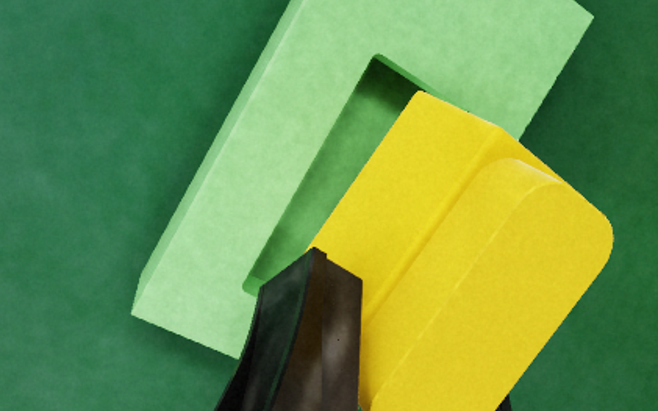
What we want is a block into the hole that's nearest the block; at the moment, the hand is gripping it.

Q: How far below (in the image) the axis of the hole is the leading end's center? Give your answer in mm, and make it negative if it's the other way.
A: +4.5
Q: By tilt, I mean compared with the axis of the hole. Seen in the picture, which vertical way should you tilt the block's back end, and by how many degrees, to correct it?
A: Up, 6°
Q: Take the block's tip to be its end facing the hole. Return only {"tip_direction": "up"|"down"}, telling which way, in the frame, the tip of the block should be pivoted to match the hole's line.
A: {"tip_direction": "down"}
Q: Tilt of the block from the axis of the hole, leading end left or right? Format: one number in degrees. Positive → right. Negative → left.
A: -7
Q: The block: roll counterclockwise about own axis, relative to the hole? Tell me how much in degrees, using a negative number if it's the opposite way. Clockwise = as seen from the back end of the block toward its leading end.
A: -5
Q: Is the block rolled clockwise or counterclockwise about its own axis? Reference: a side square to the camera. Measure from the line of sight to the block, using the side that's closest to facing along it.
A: counterclockwise
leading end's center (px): [389, 227]
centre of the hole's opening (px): [367, 207]
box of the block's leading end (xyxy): [269, 87, 503, 348]
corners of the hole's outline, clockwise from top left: [375, 50], [491, 126], [359, 344], [239, 289]
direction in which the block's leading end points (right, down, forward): [-0.39, -0.39, 0.83]
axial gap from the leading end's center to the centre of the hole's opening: 4.4 mm
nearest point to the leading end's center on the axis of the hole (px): [370, 211]
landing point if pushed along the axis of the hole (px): [385, 222]
